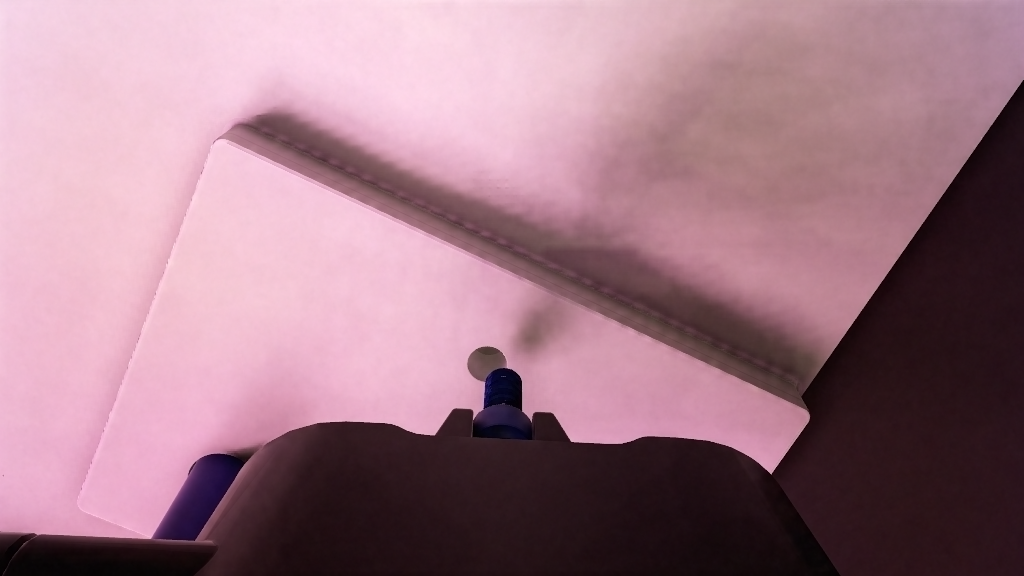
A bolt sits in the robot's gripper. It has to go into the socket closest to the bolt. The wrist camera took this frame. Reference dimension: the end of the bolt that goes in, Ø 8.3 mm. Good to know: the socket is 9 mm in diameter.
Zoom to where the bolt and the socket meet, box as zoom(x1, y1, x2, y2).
zoom(410, 320, 560, 470)
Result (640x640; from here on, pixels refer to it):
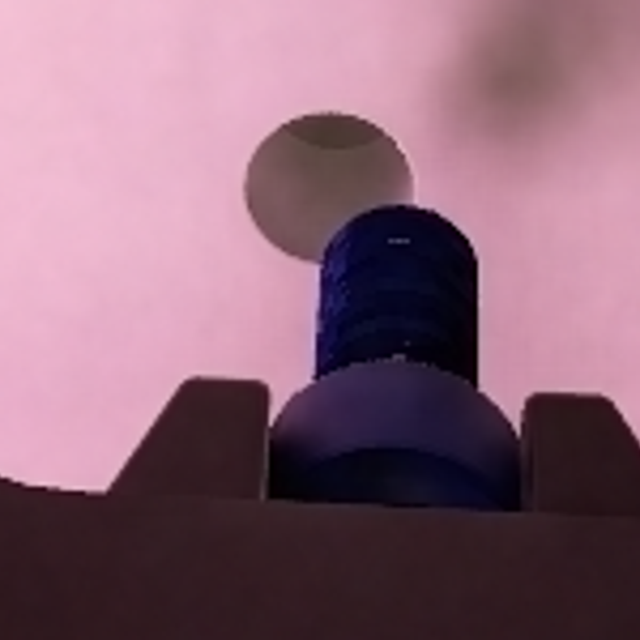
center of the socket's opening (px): (329, 190)
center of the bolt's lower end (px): (399, 269)
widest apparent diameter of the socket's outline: 165 px
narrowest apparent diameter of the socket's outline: 148 px
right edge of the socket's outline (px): (413, 194)
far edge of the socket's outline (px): (326, 264)
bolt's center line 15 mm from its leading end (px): (391, 414)
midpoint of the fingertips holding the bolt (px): (365, 468)
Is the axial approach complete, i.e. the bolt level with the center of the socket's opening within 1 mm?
no
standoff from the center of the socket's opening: 8.5 mm
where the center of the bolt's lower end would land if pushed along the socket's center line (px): (401, 194)
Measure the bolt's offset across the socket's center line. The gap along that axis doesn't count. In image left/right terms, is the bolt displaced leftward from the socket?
No
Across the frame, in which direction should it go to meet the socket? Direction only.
left
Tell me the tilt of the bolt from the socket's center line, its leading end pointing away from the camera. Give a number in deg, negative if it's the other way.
-0.1
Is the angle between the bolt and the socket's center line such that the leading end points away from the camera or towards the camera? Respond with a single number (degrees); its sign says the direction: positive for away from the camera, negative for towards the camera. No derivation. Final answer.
-0.1
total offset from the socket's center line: 3.9 mm
